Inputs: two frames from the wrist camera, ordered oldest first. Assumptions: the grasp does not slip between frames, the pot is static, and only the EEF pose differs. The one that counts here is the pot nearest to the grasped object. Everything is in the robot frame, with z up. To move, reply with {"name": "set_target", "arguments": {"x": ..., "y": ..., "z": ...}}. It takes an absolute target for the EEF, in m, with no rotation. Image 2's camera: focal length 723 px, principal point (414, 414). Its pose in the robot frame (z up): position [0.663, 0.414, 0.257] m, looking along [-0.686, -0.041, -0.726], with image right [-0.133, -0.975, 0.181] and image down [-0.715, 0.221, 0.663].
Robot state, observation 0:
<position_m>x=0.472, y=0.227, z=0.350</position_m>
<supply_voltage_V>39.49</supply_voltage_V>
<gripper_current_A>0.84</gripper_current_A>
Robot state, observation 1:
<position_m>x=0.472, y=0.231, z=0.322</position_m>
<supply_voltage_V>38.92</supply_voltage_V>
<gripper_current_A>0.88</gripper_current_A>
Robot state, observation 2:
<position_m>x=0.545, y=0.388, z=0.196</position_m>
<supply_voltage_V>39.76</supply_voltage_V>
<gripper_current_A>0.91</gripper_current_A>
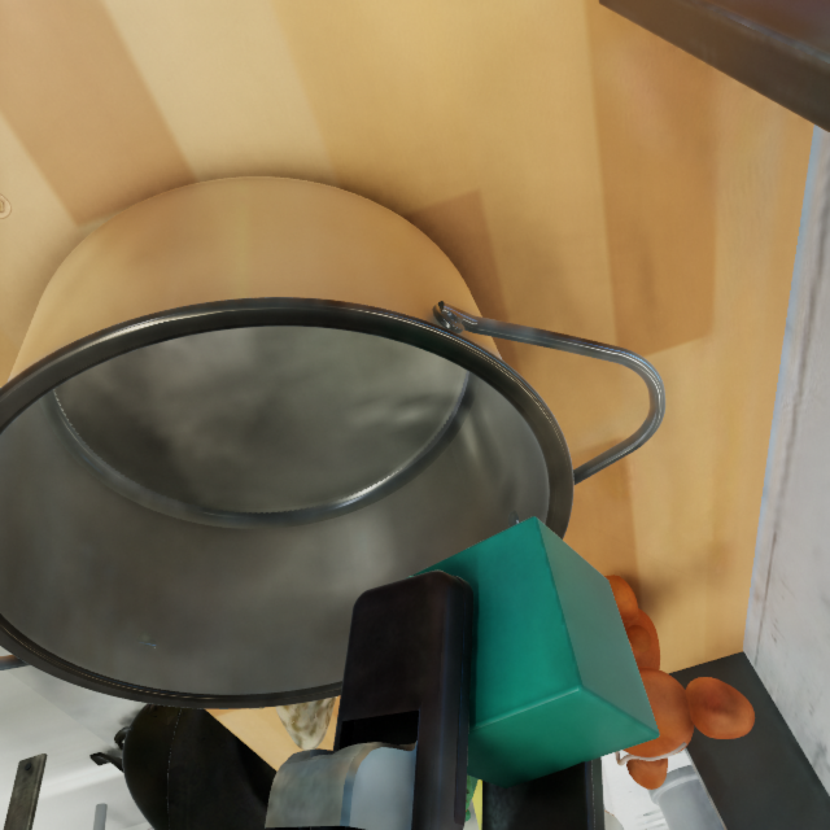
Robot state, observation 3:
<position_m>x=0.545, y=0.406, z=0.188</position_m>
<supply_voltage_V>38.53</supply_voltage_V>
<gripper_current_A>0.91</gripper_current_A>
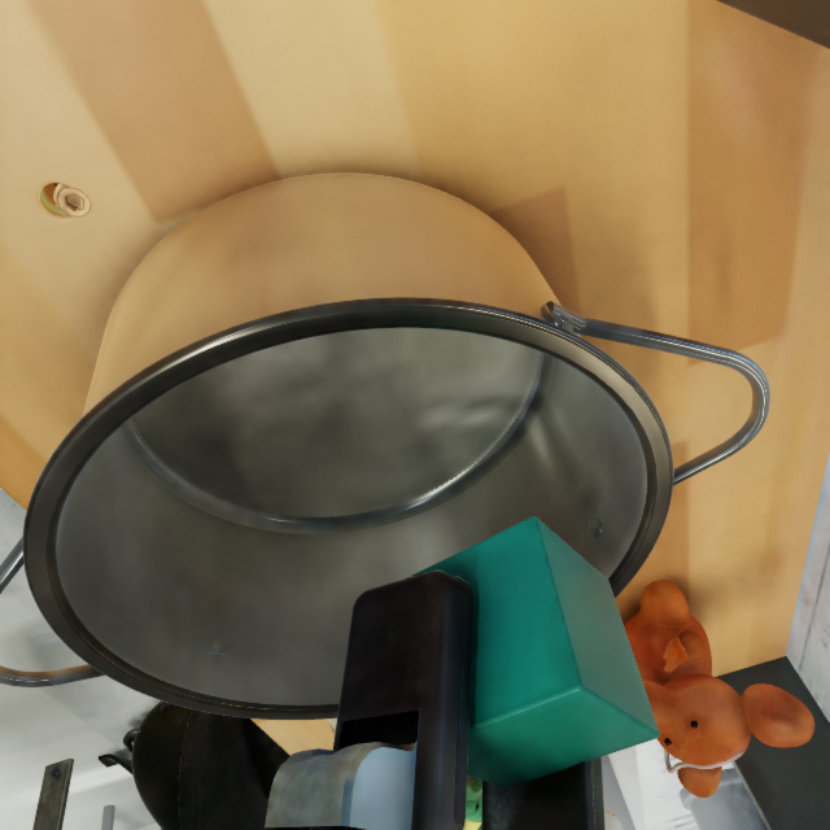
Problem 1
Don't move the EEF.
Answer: {"name": "set_target", "arguments": {"x": 0.545, "y": 0.406, "z": 0.188}}
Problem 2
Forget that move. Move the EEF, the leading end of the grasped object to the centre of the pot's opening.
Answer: {"name": "set_target", "arguments": {"x": 0.535, "y": 0.430, "z": 0.172}}
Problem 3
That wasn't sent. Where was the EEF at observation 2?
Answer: x=0.545, y=0.388, z=0.196
